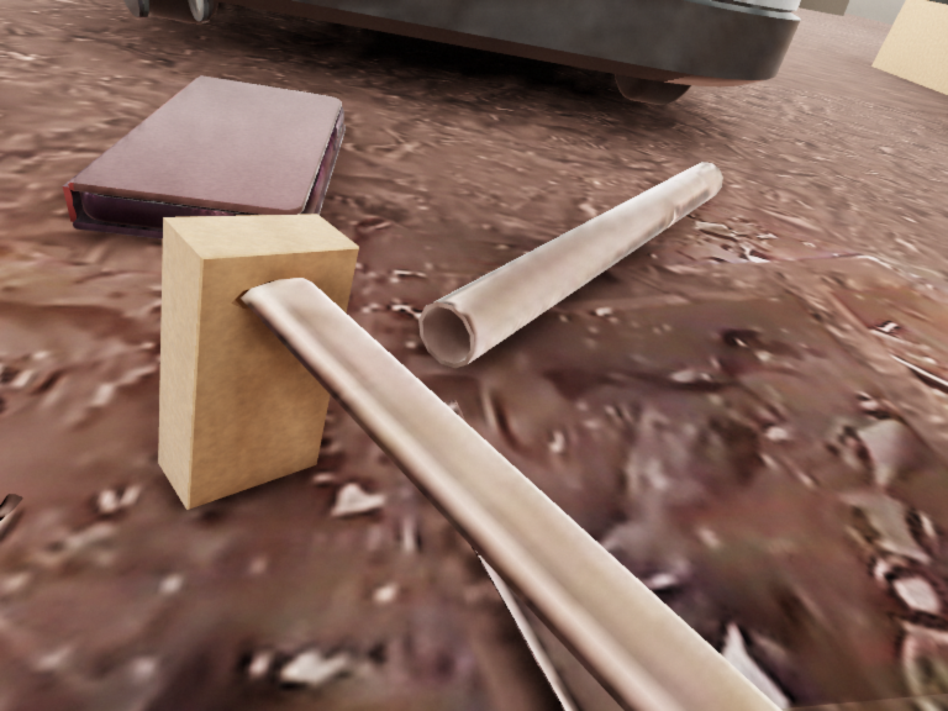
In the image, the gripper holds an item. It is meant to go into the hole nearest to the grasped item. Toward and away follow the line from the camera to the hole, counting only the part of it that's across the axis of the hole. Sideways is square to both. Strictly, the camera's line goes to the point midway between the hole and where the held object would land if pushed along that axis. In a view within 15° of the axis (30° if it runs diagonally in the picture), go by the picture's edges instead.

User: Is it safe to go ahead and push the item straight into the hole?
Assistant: No. Move the item 1.3 mm down in the image. Then slide it straight in.
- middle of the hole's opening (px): (270, 293)
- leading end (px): (277, 289)
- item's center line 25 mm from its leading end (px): (351, 362)
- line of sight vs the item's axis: 40°
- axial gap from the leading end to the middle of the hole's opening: 0.8 mm
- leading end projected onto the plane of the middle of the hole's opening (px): (275, 287)
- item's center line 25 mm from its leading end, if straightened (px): (352, 363)
